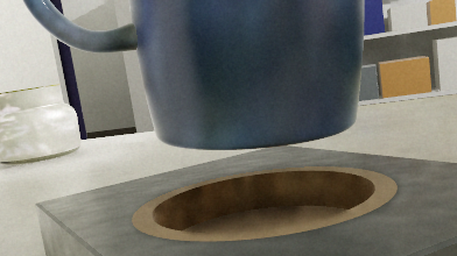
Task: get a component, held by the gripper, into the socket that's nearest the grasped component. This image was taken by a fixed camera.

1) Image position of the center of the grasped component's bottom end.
(254, 129)
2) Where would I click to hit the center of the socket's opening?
(260, 196)
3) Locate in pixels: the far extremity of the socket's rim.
(257, 174)
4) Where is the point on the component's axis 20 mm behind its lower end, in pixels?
(248, 54)
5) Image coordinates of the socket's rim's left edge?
(153, 210)
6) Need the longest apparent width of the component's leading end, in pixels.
201 px
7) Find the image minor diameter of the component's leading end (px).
36 px
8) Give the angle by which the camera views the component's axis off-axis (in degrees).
80°
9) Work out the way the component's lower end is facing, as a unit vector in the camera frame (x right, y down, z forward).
[0.10, 0.97, 0.24]
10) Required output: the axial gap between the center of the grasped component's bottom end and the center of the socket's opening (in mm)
19 mm
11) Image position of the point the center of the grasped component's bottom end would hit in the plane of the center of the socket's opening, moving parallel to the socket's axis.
(263, 196)
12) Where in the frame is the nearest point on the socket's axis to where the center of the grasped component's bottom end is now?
(251, 129)
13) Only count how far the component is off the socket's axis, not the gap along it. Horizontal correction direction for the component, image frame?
left
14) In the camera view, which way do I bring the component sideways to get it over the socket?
To the left
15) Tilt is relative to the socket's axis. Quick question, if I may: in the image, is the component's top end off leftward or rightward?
It is off 3° rightward.
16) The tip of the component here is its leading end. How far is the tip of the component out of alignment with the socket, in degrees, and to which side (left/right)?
3 degrees, left
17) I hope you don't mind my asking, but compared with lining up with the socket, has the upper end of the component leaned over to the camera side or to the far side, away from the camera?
Camera side
